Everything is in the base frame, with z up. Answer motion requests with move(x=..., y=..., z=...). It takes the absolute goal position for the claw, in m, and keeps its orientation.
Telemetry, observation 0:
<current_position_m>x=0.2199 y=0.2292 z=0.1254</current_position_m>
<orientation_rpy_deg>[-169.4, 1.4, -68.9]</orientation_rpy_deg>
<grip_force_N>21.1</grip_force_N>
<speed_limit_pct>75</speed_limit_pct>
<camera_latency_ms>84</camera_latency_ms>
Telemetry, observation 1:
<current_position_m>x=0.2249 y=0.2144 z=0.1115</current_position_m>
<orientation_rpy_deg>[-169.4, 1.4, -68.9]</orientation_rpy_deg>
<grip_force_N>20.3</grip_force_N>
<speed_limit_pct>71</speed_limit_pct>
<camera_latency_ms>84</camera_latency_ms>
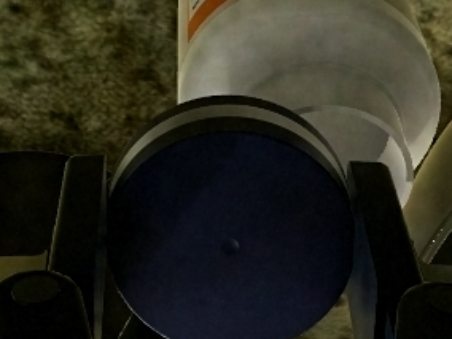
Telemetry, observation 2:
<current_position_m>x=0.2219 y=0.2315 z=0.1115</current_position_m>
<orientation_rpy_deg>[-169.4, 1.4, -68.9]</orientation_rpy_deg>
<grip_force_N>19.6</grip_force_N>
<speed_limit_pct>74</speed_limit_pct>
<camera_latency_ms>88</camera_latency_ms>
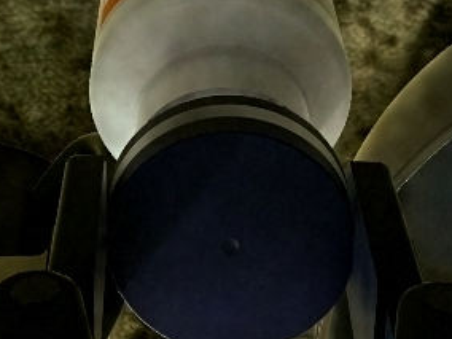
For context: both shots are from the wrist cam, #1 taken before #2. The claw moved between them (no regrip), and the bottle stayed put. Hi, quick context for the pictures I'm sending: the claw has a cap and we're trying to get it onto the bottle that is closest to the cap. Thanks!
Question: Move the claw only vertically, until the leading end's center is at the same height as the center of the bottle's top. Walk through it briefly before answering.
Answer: Now at x=0.2219 y=0.2315 z=0.1115
Move by x=0.0000 y=0.0000 z=-0.0081
x: 0.2219 + 0.0000 = 0.2219
y: 0.2315 + 0.0000 = 0.2315
z: 0.1115 - 0.0081 = 0.1034
Answer: move(x=0.2219, y=0.2315, z=0.1034)
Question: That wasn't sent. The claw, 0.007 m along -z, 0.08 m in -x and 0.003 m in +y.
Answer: move(x=0.1419, y=0.2345, z=0.1045)
